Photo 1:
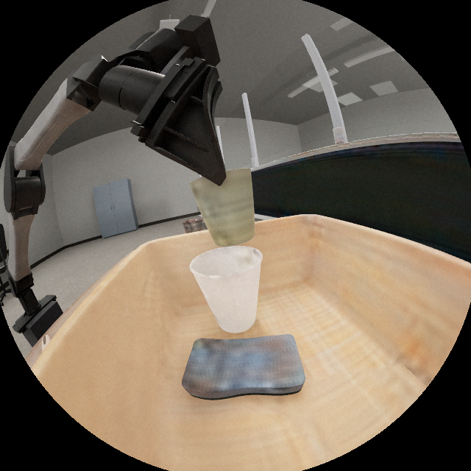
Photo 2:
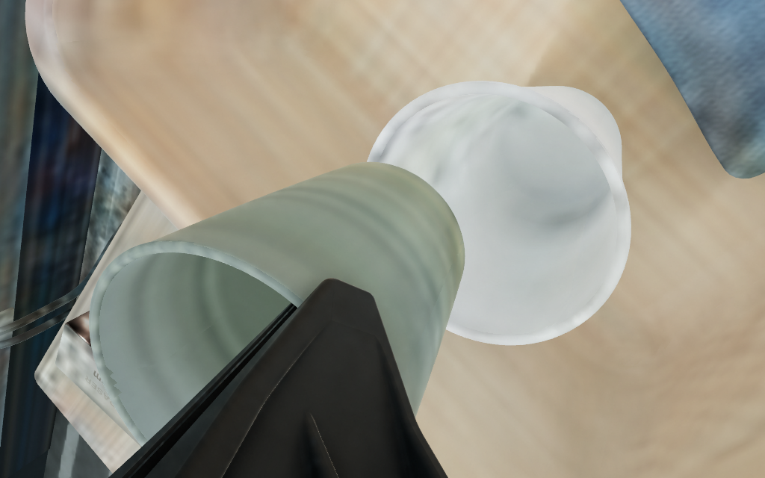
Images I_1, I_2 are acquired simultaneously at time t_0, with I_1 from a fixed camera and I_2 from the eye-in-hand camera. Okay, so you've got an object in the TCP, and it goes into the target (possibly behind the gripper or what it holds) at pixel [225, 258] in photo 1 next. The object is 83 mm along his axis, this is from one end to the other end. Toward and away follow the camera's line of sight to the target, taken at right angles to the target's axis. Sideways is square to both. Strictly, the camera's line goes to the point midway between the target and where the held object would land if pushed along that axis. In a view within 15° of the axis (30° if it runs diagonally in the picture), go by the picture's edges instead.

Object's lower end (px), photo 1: [235, 239]
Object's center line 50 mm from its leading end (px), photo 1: [226, 201]
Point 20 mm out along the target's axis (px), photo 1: [222, 242]
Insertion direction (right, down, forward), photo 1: [0.13, 0.96, 0.26]
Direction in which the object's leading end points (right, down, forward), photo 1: [0.22, 0.94, 0.25]
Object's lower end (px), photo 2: [386, 239]
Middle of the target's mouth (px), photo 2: [481, 223]
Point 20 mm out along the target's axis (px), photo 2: [457, 246]
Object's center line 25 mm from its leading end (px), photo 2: [350, 276]
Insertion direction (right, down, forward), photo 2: [0.47, -0.35, 0.81]
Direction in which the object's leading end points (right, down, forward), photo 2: [0.42, -0.43, 0.80]
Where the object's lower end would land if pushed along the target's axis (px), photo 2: [406, 224]
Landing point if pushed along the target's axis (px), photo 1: [236, 250]

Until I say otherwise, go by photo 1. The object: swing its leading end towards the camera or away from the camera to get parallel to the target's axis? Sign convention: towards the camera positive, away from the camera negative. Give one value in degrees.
-1

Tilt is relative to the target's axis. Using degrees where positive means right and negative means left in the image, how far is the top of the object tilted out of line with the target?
-5°

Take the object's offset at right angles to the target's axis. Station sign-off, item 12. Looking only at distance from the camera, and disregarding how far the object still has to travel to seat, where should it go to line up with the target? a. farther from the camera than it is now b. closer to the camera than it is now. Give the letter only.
b

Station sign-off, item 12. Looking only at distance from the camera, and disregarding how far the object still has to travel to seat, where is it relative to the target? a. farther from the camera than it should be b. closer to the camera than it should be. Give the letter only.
a

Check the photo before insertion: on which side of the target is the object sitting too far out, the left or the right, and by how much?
The right, 15.2 mm

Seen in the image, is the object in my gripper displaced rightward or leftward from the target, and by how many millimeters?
Rightward, 15.2 mm

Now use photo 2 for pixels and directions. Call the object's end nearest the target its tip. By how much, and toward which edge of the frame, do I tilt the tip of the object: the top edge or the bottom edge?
5° toward the bottom edge
